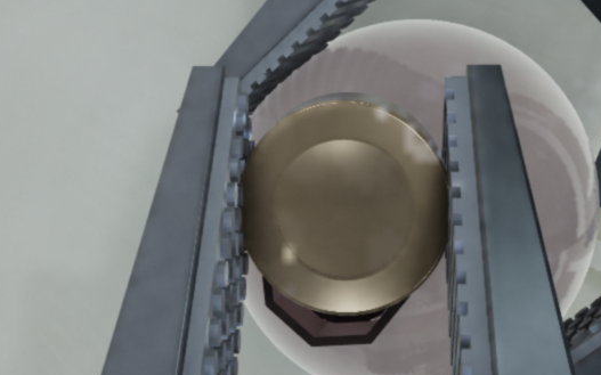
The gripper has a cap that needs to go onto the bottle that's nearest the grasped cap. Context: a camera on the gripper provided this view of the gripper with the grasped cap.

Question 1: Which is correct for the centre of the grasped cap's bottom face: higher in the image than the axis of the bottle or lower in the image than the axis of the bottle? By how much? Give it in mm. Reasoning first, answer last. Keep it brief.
Leading end at [348, 191], bottle at [333, 270]
Gap along the axis ≈ 2.6 mm
Pushed straight on, it lands at [352, 188]
Its miss has a component of 82.2 px up in the image
Scale that way ≈ 6.72 px/mm
Offset = 82.2 / 6.72 = 12.2 mm
Answer: higher, 12.2 mm
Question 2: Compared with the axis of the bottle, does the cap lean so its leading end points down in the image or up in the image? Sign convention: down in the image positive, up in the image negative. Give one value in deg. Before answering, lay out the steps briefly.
Leading end at [348, 191]
10 mm back along its center line: [345, 202]
If it were straight, that would be at [334, 199]
The difference has a component of 2.6 px down in the image
At about 7.27 px/mm, that's 2.6 / 7.27 = 0.4 mm
Its tail end leans asin(0.4 / 10) = 2° that way, so its leading end points up in the image
Answer: -2
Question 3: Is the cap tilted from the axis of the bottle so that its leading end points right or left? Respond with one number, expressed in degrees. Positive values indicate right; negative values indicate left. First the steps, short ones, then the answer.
Leading end at [348, 191]
10 mm back along its center line: [345, 202]
If it were straight, that would be at [334, 199]
The difference has a component of 11.4 px right
At about 7.08 px/mm, that's 11.4 / 7.08 = 1.6 mm
Its tail end leans asin(1.6 / 10) = 9° that way, so its leading end points left
Answer: -9
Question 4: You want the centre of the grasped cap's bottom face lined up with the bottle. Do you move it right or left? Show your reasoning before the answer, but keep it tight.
Leading end at [348, 191], bottle at [333, 270]
Gap along the axis ≈ 2.6 mm
Pushed straight on, it lands at [352, 188]
Its miss has a component of 19.0 px right
Scale that way ≈ 6.55 px/mm
Offset = 19.0 / 6.55 = 2.9 mm
Answer: left
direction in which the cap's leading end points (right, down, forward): [0.08, 0.00, 1.00]
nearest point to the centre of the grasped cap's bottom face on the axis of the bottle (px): [329, 273]
